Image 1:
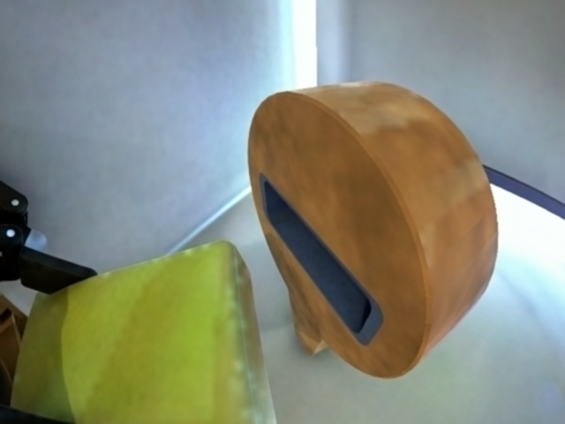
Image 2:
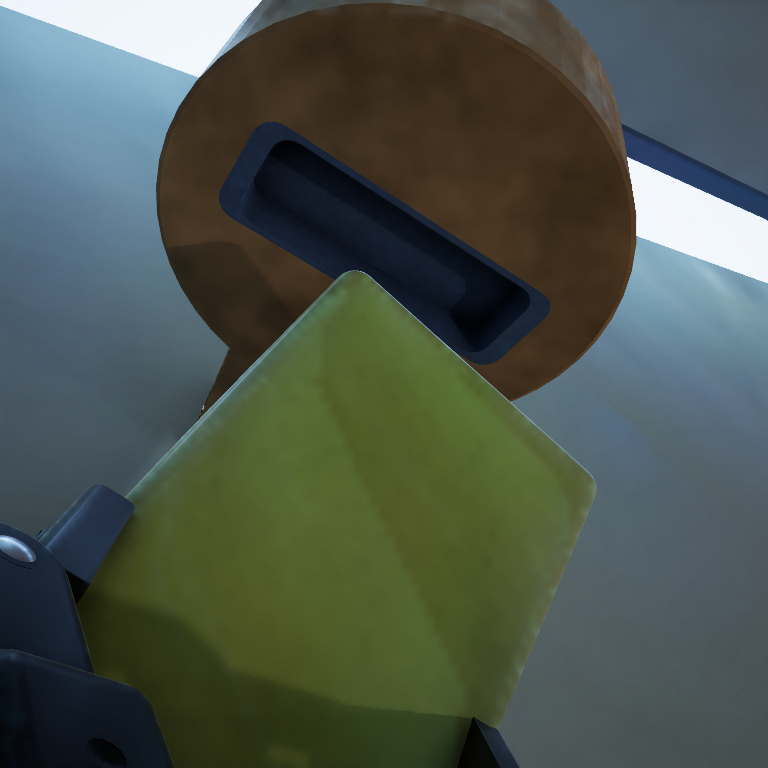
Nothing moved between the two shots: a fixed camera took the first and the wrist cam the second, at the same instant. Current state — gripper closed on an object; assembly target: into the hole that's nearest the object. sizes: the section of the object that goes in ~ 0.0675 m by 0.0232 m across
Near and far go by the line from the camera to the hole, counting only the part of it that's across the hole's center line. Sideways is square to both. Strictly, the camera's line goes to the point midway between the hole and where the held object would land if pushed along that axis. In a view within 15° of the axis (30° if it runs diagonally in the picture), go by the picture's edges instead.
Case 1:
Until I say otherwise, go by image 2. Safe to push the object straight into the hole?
No. Swing the object's tail end 20° to the right, pivoting on its leading end. Move the object 19.5 mm to the left and 10.0 mm toward the viewer. Then push it straight in.
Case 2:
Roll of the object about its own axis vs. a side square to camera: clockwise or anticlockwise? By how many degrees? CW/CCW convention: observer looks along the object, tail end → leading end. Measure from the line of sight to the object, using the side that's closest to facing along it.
12° clockwise
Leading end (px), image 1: (254, 339)
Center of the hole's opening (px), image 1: (306, 249)
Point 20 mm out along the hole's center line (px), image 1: (255, 272)
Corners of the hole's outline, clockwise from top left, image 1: (263, 176), (374, 304), (357, 337), (268, 218)
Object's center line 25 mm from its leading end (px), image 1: (179, 352)
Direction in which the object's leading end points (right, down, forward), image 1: [0.96, -0.29, 0.00]
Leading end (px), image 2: (455, 393)
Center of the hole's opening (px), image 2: (388, 256)
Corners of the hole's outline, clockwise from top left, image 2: (281, 131), (538, 298), (475, 357), (233, 212)
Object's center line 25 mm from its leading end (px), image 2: (401, 475)
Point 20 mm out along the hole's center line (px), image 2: (375, 310)
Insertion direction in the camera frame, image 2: [0.14, -0.69, 0.71]
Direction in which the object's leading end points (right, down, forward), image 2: [0.47, -0.61, 0.64]
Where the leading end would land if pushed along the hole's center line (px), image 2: (465, 304)
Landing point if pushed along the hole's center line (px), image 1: (341, 294)
